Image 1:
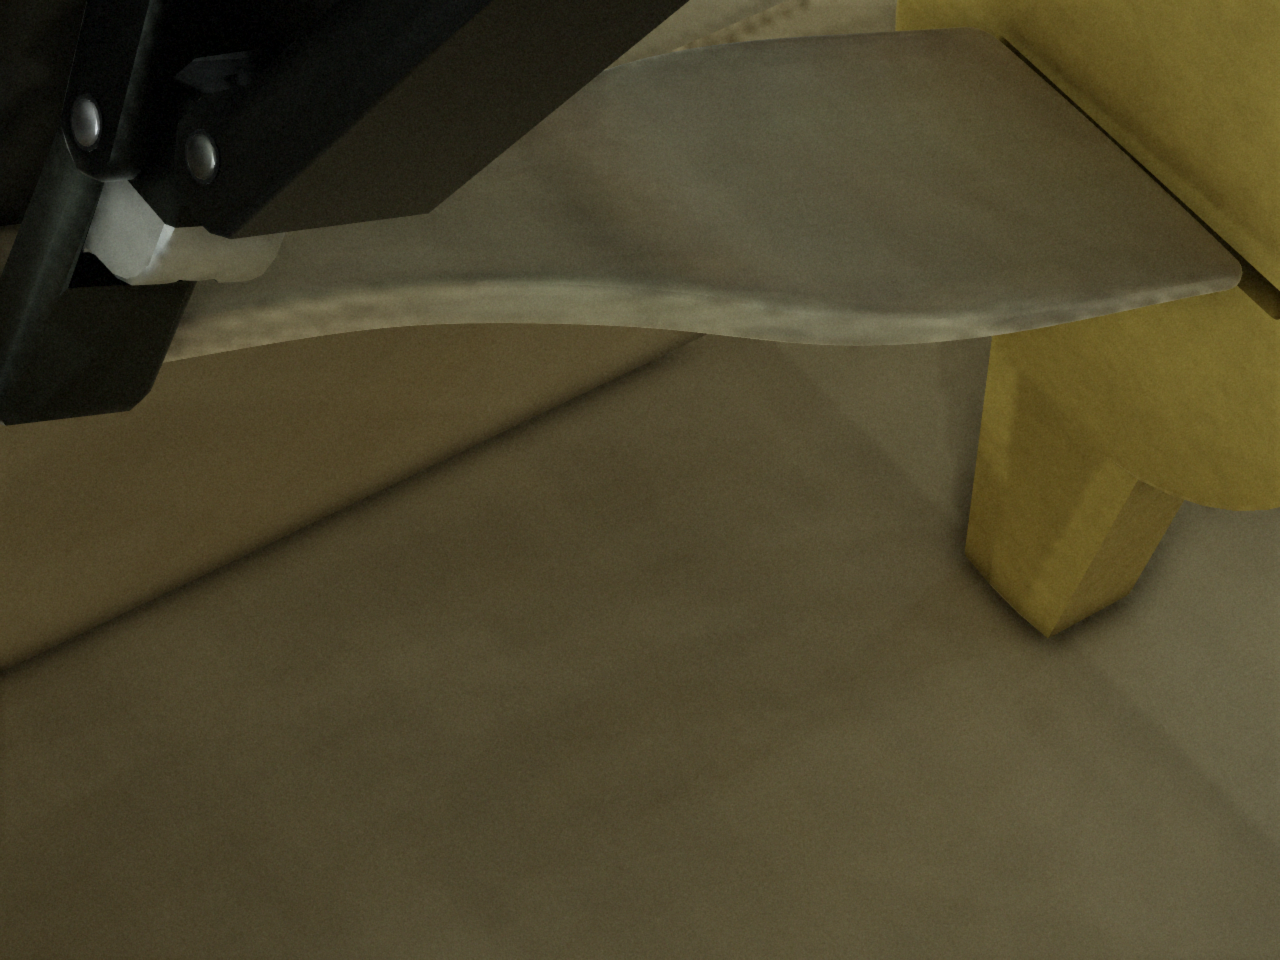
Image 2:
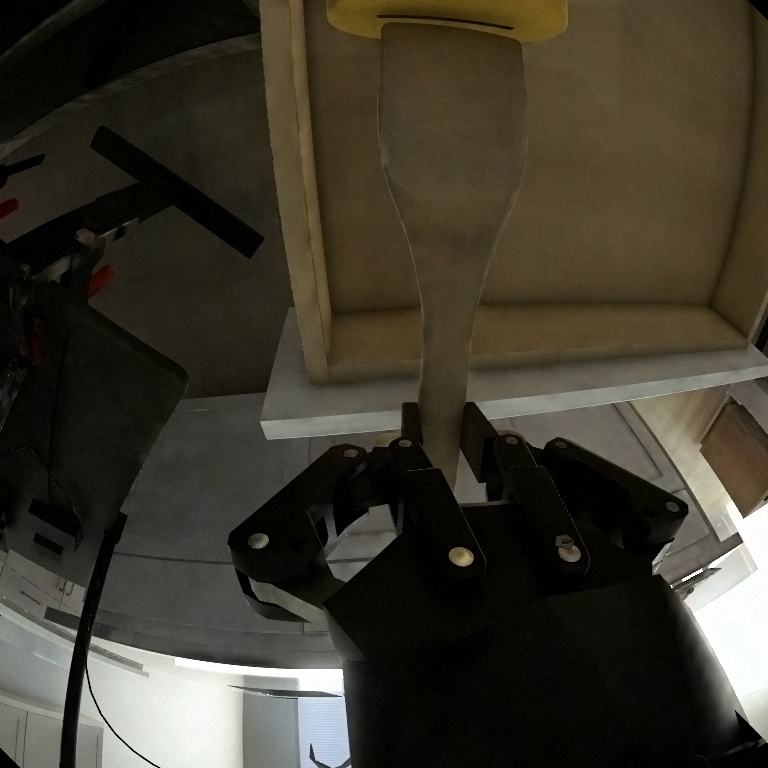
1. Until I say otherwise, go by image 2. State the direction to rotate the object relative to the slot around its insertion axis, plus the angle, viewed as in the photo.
clockwise, 3°

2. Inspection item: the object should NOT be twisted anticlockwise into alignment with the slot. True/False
True

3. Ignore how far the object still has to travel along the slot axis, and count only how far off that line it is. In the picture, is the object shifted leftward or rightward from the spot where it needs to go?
It's shifted rightward.

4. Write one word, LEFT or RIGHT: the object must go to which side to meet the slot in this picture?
LEFT

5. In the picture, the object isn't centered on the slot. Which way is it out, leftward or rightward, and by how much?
Rightward, 2 mm

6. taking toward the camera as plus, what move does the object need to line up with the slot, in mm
-7 mm

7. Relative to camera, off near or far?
Near

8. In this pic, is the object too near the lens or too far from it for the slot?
Too near

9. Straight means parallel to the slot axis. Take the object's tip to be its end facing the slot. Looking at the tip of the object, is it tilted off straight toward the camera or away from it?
Away

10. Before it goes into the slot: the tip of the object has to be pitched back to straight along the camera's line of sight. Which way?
Toward the lens
